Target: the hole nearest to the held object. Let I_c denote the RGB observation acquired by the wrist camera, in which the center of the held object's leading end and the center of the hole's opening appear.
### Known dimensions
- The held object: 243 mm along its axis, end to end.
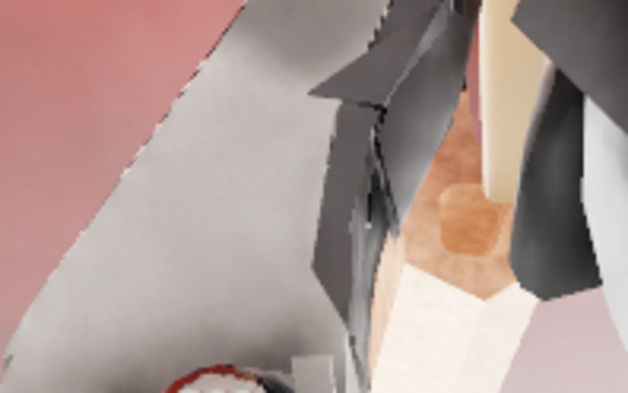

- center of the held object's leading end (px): (513, 177)
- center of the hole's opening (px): (477, 219)
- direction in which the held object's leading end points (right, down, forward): [-0.04, 0.51, 0.86]
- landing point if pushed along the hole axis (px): (509, 188)
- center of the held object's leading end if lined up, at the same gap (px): (480, 208)
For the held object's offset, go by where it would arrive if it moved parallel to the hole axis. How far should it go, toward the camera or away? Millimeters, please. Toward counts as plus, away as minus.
+4.7 mm
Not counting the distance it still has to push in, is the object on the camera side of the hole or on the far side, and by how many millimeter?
On the far side, 4.7 mm.
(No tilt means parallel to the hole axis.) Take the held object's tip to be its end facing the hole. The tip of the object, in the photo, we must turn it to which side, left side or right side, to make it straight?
left
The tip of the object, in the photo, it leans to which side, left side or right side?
right
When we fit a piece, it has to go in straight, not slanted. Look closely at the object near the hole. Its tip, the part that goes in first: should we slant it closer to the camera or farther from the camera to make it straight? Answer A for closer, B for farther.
A
